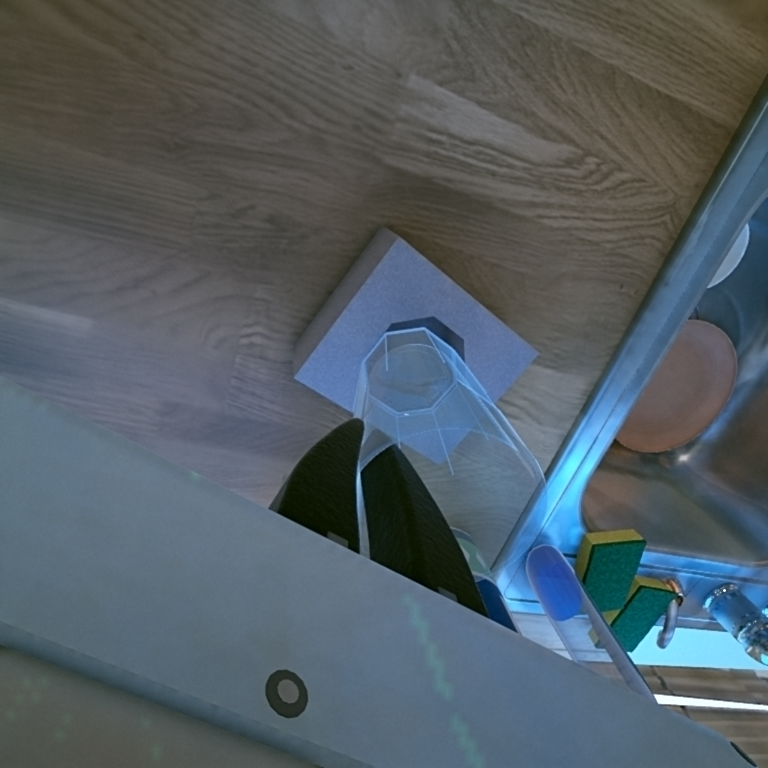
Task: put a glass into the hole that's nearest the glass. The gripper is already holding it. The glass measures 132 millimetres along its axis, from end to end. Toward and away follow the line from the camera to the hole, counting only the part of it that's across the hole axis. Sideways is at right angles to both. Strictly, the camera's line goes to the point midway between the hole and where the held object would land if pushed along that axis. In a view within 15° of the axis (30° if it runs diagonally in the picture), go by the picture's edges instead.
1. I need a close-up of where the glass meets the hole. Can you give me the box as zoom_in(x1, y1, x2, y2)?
zoom_in(250, 200, 600, 550)
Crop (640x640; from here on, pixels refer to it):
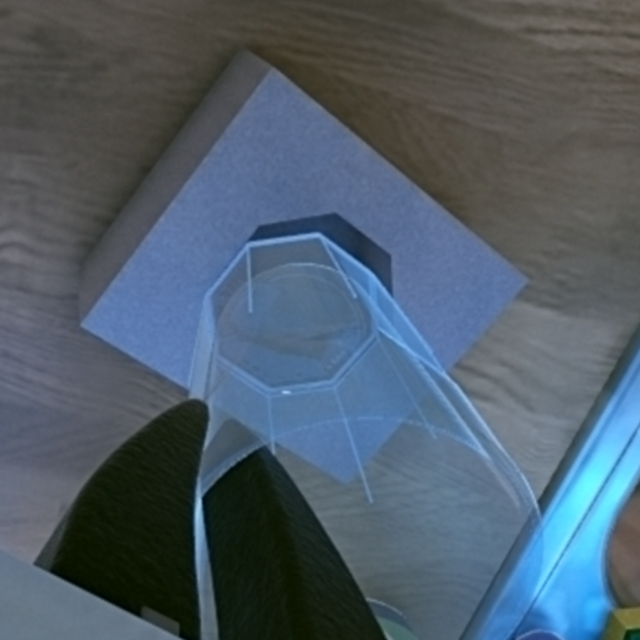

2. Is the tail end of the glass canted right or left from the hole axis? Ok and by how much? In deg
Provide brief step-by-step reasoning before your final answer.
Leading end at (291, 314)
50 mm back along its center line: (309, 384)
If it were straight, that would be at (332, 382)
The difference has a component of 20.4 px left
At about 3.41 px/mm, that's 20.4 / 3.41 = 6.0 mm
Its tail end leans asin(6.0 / 50) = 7° that way, so its leading end points right
Answer: Left, 7°

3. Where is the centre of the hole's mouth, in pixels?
(305, 305)

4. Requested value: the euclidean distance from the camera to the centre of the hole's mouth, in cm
29.7 cm

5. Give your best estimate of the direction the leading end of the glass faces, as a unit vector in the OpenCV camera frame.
[-0.05, -0.43, 0.90]

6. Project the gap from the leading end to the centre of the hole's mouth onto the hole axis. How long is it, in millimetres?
4.1 mm

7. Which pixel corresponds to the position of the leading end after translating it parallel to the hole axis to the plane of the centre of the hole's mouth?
(289, 309)

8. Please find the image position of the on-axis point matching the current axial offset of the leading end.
(308, 310)

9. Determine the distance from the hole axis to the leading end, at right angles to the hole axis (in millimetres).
6.0 mm
